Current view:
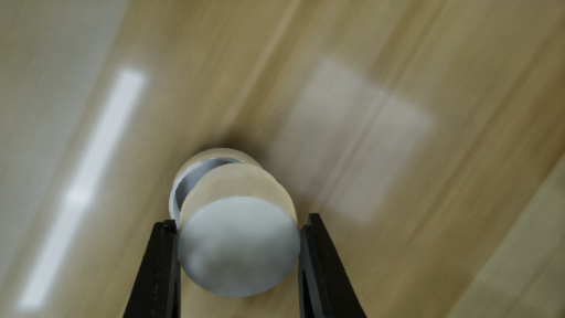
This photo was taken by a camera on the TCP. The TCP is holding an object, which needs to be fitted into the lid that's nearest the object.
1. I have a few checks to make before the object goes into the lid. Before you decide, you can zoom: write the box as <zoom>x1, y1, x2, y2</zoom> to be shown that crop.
<zoom>110, 98, 330, 318</zoom>
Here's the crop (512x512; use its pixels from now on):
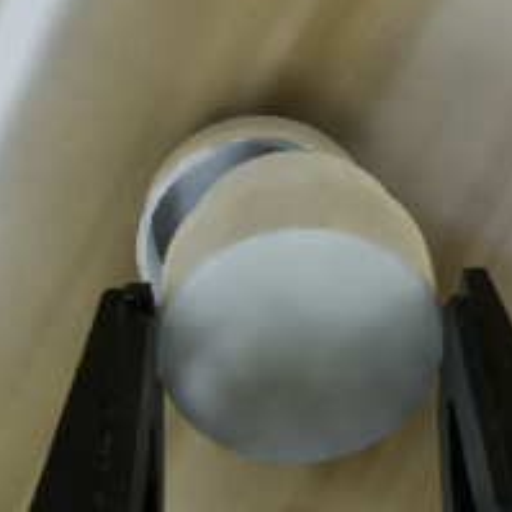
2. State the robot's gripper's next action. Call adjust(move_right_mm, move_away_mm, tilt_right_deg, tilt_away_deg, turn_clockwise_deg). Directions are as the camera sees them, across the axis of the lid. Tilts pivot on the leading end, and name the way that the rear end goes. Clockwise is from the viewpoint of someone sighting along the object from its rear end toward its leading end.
adjust(-5.0, 2.9, 0, -7, 0)
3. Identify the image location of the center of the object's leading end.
(296, 246)
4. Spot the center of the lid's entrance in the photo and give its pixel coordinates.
(259, 252)
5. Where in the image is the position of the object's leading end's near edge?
(294, 150)
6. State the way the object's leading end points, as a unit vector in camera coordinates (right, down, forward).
[-0.11, -0.43, 0.89]
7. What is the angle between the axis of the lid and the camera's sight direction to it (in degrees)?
24°
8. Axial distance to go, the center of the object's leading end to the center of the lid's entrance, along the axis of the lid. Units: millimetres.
5.0 mm
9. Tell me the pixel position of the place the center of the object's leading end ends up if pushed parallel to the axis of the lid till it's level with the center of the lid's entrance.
(295, 232)
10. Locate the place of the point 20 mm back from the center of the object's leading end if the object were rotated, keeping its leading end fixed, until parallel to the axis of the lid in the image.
(300, 315)
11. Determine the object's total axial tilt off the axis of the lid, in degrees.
7°
